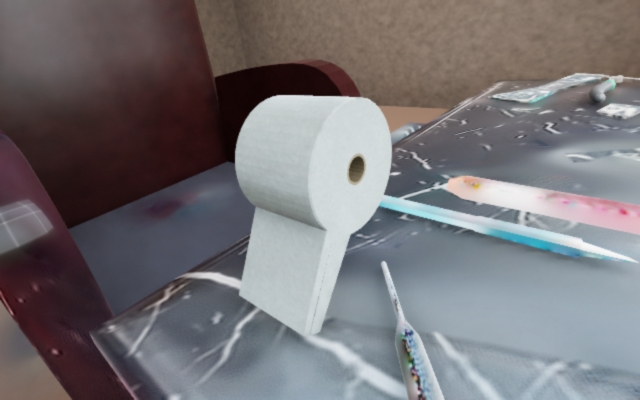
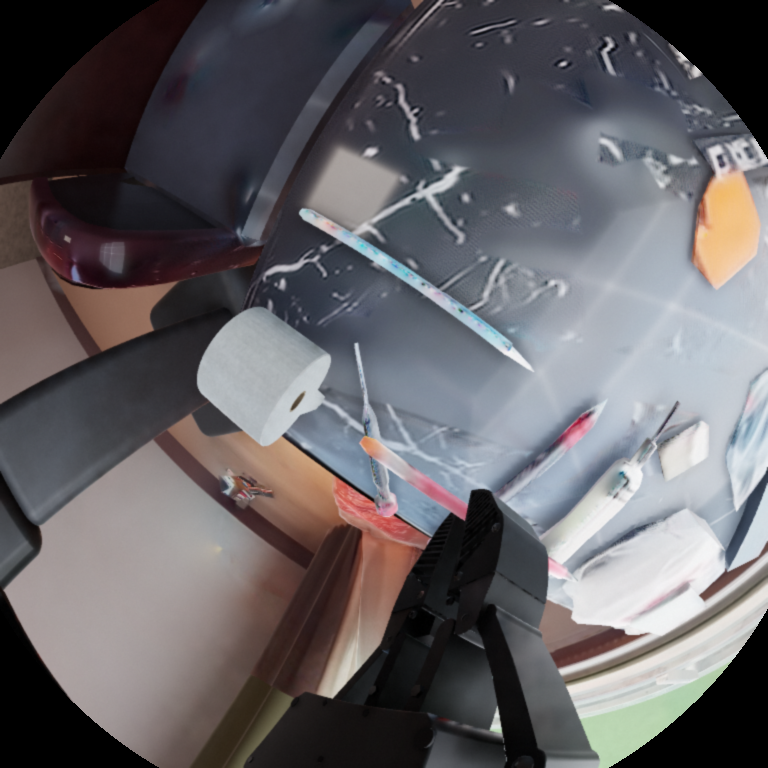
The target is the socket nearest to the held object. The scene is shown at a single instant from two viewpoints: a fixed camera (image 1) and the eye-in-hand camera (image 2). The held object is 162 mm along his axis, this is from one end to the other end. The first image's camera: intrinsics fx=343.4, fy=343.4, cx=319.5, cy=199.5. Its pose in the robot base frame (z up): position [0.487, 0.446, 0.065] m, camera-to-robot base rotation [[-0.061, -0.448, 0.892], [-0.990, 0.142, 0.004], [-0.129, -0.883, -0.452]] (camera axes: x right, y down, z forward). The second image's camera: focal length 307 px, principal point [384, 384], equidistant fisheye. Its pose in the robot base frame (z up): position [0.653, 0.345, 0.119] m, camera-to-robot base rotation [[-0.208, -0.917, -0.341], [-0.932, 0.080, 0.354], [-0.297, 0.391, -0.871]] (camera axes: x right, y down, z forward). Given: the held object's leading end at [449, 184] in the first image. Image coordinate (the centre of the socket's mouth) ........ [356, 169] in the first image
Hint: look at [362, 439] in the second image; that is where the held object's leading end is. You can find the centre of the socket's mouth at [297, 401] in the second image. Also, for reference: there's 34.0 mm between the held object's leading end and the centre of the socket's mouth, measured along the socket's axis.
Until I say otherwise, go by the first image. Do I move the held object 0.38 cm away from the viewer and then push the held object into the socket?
Not yet. That move goes the wrong way. Move the held object 0.38 cm toward the viewer. Then push it straight in.
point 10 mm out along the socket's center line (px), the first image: [379, 173]
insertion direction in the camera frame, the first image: [-0.75, -0.21, 0.62]
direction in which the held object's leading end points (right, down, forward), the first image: [-0.74, -0.21, 0.64]
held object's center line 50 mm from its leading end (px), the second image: [448, 500]
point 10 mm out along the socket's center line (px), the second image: [314, 414]
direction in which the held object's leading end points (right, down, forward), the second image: [-0.80, -0.60, 0.01]
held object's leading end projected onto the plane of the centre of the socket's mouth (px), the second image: [301, 395]
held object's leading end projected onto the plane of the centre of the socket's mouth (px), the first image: [362, 168]
